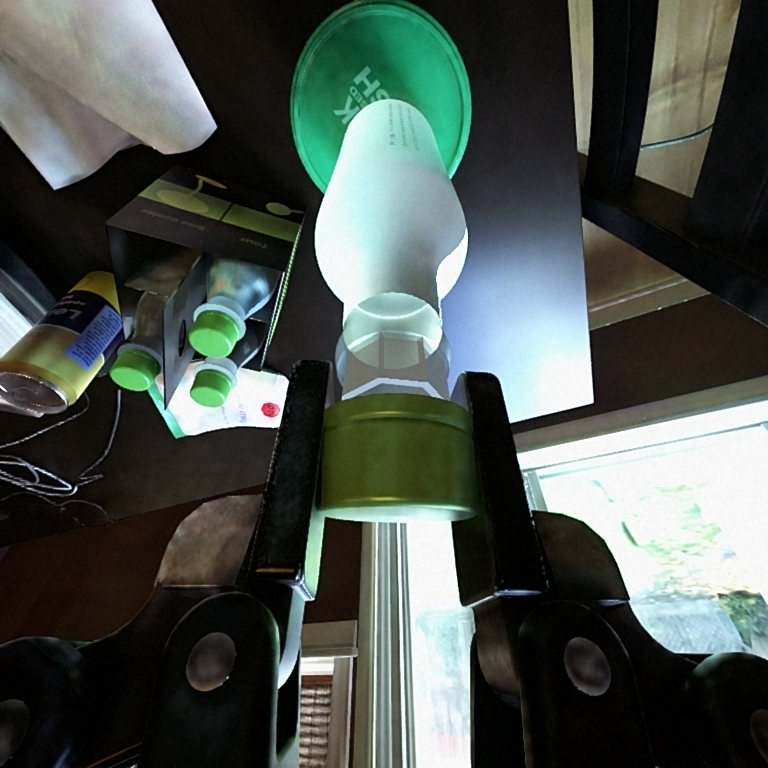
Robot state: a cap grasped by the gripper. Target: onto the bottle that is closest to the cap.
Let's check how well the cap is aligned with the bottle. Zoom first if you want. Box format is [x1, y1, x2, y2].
[290, 310, 530, 550]
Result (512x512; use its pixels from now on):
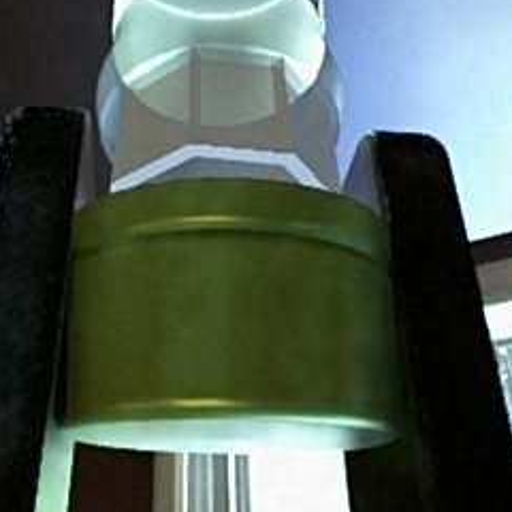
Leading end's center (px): (225, 241)
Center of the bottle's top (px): (221, 224)
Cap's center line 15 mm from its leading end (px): (224, 425)
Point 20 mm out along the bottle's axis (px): (224, 440)
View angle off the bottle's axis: 53.4°
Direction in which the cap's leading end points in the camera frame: [0.02, -0.90, 0.43]
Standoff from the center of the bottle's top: 3.9 mm
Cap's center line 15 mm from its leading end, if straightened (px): (228, 411)
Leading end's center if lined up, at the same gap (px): (221, 260)
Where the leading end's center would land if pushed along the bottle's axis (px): (224, 205)

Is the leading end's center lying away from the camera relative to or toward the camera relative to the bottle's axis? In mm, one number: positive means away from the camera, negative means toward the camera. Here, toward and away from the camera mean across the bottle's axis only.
-2.8

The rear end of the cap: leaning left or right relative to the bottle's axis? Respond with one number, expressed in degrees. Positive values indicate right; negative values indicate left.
-1.4

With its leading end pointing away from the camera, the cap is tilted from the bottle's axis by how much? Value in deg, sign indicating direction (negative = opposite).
-16.0

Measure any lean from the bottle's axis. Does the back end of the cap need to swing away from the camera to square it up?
No
